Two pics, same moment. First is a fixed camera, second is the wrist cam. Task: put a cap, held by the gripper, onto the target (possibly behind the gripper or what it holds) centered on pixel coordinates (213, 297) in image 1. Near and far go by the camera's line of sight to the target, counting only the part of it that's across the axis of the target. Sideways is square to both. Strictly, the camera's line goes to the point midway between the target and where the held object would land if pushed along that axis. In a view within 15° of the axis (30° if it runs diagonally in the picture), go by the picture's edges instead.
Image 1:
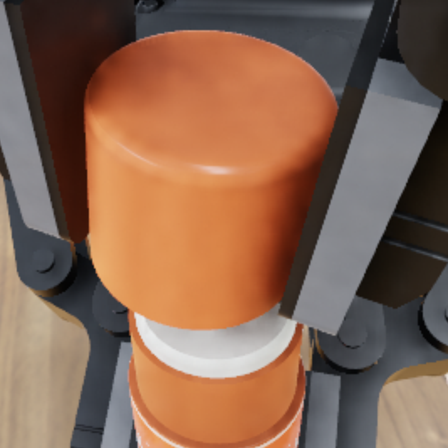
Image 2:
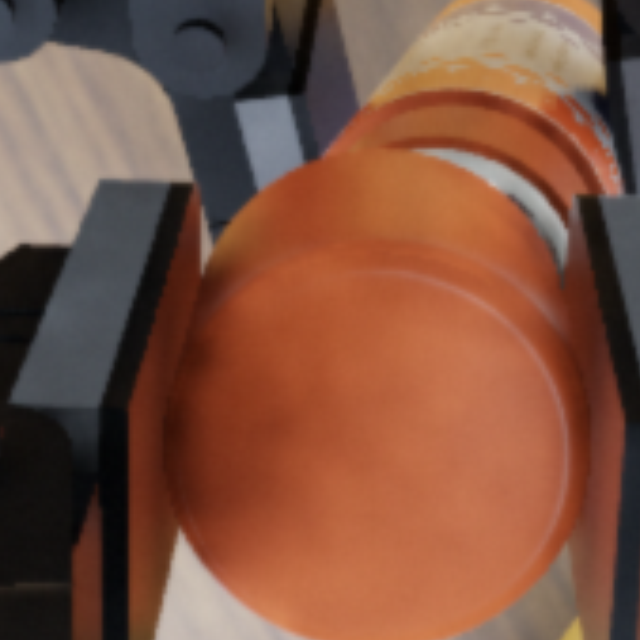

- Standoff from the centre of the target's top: 9.5 mm
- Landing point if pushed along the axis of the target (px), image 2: (398, 297)
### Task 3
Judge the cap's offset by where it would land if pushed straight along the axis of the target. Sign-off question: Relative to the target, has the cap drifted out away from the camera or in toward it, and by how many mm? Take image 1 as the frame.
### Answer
Out away from the camera, 1.0 mm
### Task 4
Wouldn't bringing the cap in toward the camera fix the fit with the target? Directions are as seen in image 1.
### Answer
Yes
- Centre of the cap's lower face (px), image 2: (380, 330)
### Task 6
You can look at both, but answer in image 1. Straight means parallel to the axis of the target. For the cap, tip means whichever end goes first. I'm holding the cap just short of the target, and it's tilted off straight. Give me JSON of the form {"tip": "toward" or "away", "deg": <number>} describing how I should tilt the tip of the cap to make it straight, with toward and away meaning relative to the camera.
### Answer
{"tip": "toward", "deg": 5}
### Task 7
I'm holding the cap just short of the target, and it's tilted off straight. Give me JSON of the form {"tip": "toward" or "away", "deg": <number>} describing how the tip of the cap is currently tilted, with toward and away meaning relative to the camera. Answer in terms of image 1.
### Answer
{"tip": "away", "deg": 5}
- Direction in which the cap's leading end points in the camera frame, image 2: [-0.03, -0.19, 0.98]
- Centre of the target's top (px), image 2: (432, 299)
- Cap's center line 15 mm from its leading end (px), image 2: (379, 402)
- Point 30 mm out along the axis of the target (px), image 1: (209, 113)
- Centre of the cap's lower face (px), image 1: (193, 243)
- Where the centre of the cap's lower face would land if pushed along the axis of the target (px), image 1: (196, 292)
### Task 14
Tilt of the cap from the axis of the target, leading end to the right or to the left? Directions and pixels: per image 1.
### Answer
Left
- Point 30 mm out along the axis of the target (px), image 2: (375, 420)
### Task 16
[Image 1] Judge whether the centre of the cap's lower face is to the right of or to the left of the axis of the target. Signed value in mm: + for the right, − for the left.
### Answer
-2.5
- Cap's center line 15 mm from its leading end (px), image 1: (203, 157)
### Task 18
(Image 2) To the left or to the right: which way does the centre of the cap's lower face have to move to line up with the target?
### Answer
Right
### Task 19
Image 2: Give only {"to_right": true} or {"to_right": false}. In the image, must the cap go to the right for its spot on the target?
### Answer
{"to_right": true}
